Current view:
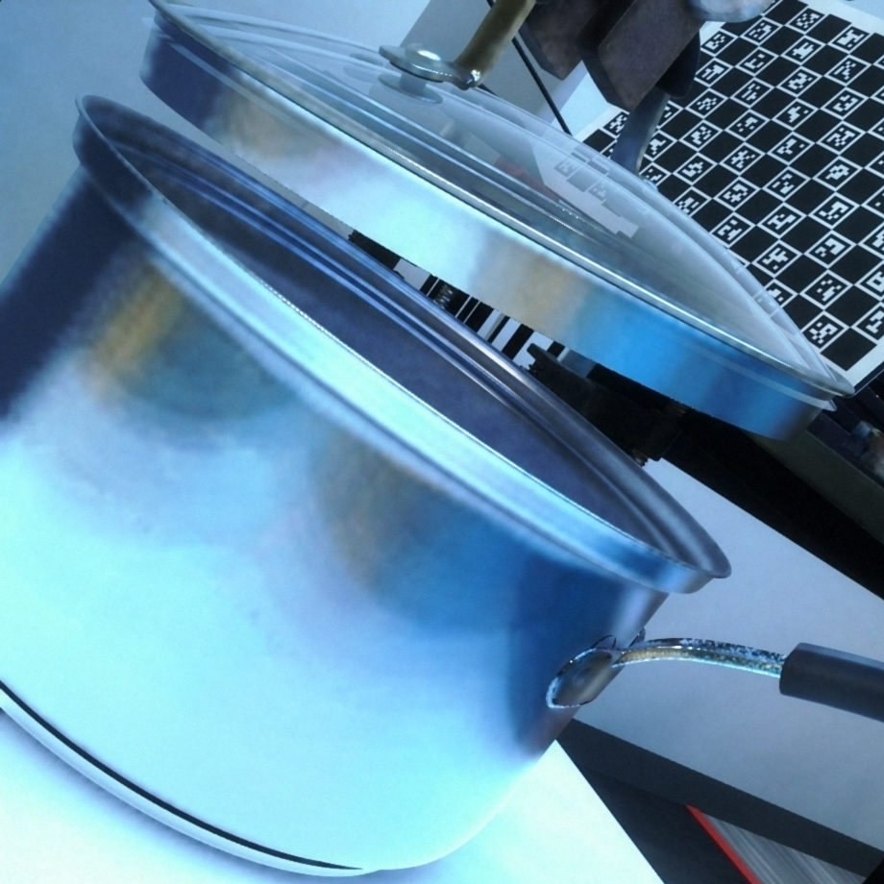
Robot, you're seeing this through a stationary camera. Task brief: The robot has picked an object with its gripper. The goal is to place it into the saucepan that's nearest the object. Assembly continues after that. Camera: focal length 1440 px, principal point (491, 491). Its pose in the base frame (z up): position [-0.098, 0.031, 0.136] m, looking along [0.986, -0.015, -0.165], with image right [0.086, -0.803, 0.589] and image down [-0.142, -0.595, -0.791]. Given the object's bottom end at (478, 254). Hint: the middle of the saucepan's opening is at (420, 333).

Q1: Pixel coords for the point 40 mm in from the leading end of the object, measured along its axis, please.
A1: (569, 86)
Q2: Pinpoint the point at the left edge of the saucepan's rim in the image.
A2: (103, 103)
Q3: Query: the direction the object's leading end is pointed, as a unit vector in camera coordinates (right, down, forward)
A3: [-0.48, 0.85, 0.23]
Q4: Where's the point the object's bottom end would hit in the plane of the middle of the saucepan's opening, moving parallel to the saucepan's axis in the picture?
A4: (417, 338)
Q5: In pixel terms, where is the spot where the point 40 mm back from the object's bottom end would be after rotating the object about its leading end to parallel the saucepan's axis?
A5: (589, 100)
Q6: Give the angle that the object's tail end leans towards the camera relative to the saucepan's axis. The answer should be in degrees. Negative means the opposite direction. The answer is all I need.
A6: 3
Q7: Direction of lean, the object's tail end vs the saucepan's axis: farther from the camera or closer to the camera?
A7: closer
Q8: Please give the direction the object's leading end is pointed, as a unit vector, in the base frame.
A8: [0.06, -0.12, -0.99]
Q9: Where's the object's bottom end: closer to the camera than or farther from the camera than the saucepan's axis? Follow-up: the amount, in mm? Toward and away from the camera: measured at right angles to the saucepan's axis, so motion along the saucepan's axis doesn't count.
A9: closer, 12 mm
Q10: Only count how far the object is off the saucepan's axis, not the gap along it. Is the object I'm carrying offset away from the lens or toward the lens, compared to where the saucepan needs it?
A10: It's offset toward the lens.
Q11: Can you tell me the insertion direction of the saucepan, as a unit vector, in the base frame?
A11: [0.00, 0.00, -1.00]
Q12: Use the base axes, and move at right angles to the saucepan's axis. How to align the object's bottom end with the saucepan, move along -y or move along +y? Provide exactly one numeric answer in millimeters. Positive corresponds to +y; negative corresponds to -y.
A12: 1
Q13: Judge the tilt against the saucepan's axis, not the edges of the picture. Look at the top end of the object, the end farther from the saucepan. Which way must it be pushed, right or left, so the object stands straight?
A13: Right
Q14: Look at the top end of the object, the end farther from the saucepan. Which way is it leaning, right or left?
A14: Left
